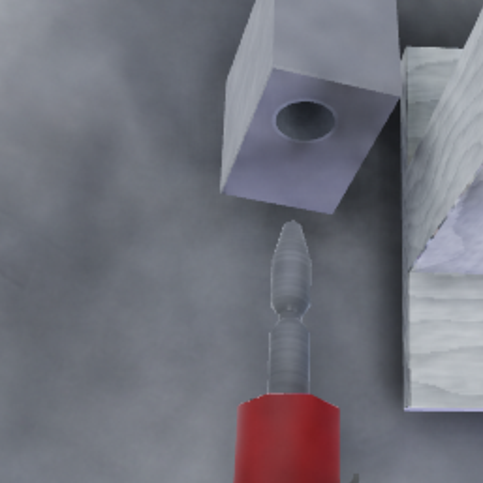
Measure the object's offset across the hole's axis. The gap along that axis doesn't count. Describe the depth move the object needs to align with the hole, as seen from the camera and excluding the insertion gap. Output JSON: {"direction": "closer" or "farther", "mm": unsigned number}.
{"direction": "farther", "mm": 2.9}
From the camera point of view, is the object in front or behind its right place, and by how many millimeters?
In front, 2.9 mm
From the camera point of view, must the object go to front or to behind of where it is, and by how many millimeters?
To behind, 2.9 mm
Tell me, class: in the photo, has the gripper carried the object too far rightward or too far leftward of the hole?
It has carried it too far leftward.
